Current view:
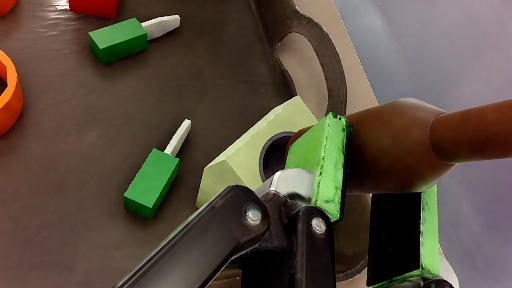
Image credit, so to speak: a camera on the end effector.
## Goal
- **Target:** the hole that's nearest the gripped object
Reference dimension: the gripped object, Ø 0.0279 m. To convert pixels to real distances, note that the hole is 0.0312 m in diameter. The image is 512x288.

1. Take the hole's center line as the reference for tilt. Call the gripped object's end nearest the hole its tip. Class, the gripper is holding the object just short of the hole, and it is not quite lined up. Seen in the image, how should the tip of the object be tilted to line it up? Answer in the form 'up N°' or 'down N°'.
down 4°
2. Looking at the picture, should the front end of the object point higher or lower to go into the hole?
lower
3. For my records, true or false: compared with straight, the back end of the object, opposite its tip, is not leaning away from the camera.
True
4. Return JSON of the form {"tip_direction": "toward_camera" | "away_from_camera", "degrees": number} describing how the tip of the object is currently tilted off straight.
{"tip_direction": "away_from_camera", "degrees": 4}
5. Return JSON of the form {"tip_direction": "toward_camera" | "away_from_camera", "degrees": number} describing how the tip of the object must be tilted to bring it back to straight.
{"tip_direction": "toward_camera", "degrees": 4}
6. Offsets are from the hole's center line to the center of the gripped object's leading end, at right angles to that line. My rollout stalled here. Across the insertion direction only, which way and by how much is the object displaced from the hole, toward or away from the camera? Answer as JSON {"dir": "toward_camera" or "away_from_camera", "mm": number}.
{"dir": "toward_camera", "mm": 10.6}
